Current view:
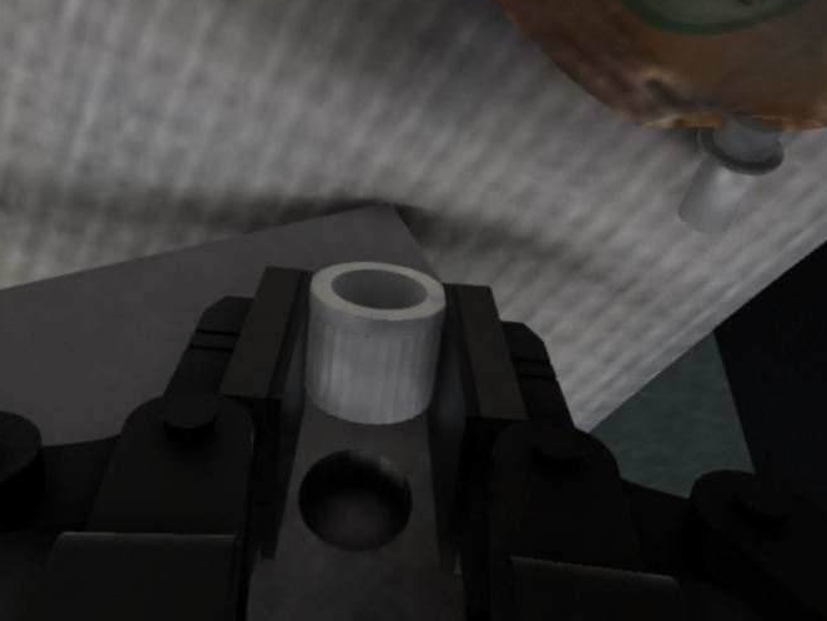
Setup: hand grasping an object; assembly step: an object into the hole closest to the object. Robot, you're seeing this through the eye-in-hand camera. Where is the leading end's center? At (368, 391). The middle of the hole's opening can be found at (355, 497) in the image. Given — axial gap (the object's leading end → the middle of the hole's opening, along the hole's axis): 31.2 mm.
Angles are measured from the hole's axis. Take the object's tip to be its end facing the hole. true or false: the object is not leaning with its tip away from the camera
true
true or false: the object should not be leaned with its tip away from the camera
false
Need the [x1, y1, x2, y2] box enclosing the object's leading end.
[304, 359, 431, 426]
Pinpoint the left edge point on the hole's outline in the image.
(298, 491)
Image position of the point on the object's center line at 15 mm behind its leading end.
(378, 298)
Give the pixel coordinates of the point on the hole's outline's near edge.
(349, 550)
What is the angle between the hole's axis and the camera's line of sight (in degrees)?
30°
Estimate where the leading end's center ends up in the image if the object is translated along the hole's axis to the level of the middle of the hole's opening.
(356, 498)
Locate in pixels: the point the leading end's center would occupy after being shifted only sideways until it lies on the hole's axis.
(367, 390)
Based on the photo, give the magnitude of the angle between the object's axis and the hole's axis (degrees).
22°
